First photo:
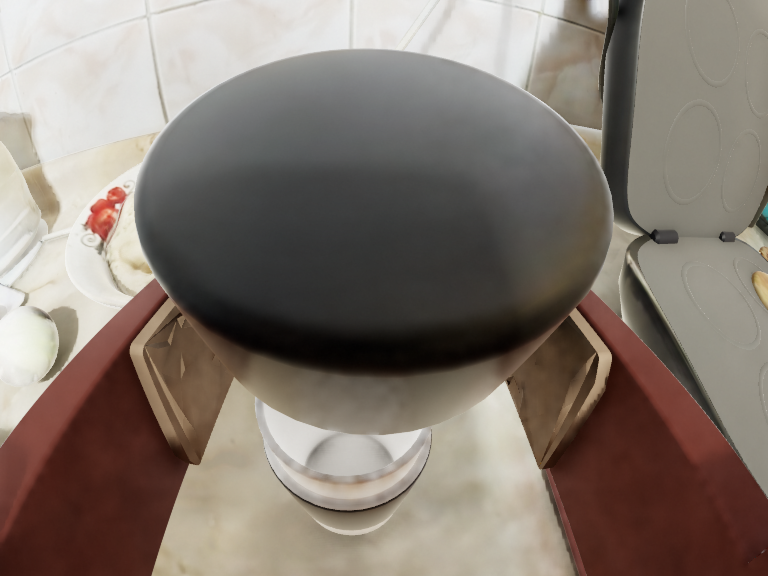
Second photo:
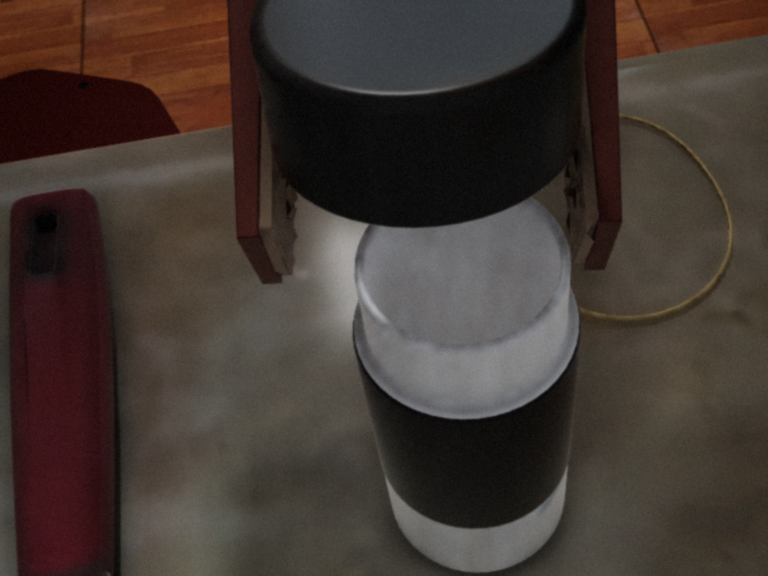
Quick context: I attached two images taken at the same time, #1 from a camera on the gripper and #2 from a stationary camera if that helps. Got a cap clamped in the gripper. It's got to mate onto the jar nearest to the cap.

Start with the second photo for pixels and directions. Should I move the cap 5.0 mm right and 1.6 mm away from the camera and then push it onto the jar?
No. Swing the cap's top 10 degrees toward the camera, pivoting on its bottom. Then make that move, and guide it straight on.
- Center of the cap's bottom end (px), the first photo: (371, 258)
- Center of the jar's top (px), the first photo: (344, 393)
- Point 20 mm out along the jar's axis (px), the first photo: (340, 342)
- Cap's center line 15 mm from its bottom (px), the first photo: (375, 176)
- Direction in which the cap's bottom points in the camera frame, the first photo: [-0.06, 0.56, 0.83]
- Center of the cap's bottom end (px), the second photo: (424, 126)
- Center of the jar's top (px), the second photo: (461, 258)
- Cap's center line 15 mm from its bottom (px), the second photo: (418, 46)
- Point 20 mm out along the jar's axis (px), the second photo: (458, 191)
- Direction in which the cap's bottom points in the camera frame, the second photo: [0.09, 0.71, 0.70]
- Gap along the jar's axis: 38.7 mm
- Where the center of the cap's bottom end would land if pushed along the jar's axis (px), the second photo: (436, 267)
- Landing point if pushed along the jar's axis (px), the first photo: (366, 387)
